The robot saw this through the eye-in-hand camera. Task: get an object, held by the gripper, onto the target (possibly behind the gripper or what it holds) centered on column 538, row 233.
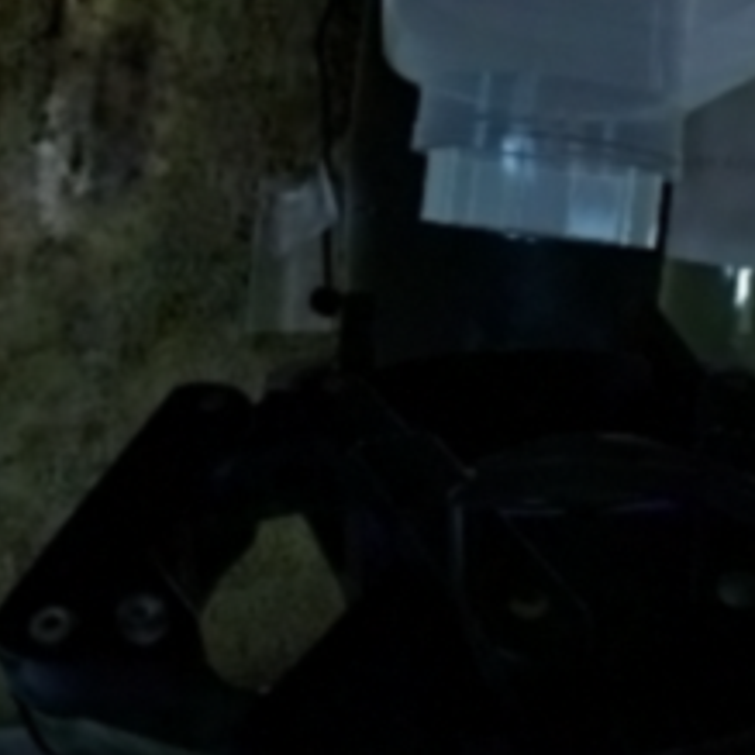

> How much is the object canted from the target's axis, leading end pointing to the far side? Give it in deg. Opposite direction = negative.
+20

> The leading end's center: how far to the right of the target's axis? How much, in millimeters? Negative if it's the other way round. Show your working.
Leading end at (511, 374), target at (538, 233)
Gap along the axis ≈ 28.0 mm
Pushed straight on, it lands at (529, 233)
Its miss has a component of 8.5 px left
Scale that way ≈ 4.96 px/mm
Offset = 8.5 / 4.96 = 1.7 mm
Answer: -1.7

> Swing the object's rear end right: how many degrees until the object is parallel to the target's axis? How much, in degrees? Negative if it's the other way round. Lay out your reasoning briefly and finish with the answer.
Leading end at (511, 374)
10 mm back along its center line: (513, 424)
If it were straight, that would be at (504, 422)
The difference has a component of 8.7 px right
At about 5.04 px/mm, that's 8.7 / 5.04 = 1.7 mm
Its rear end leans asin(1.7 / 10) = 10° that way, so its leading end points left
Answer: -10
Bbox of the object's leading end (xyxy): [372, 347, 650, 392]
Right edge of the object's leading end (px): (648, 367)
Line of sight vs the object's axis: 81°
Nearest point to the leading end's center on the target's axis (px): (521, 365)
